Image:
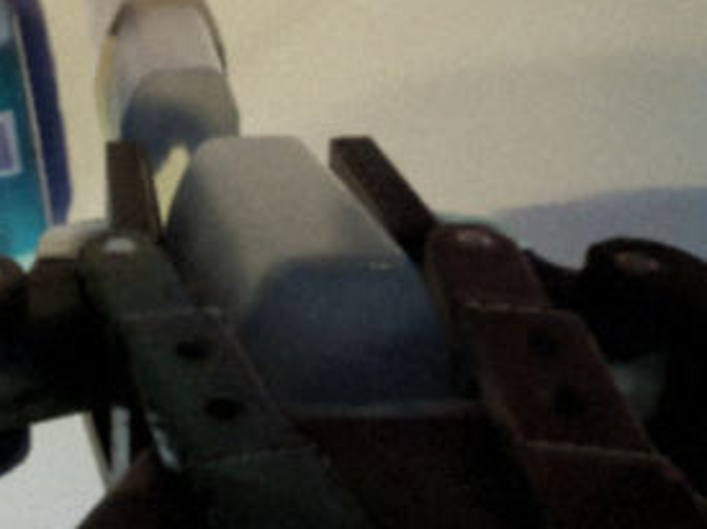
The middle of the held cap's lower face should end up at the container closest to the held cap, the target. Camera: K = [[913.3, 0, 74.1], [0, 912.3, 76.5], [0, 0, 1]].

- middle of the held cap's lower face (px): (247, 267)
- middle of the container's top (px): (179, 157)
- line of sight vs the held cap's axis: 29°
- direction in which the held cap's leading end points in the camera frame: [-0.05, -0.25, 0.97]
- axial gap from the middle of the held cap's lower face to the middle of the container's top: 33 mm
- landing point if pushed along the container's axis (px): (211, 150)
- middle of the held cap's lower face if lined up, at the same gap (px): (209, 275)

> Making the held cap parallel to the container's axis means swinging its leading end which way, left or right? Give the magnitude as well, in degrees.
right, 5°

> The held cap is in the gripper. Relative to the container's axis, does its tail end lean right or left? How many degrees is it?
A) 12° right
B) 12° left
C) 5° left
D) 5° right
D

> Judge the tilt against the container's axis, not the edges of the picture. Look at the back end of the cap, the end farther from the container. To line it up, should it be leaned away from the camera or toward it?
Away

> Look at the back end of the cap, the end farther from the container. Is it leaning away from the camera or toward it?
Toward it
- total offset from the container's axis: 6 mm
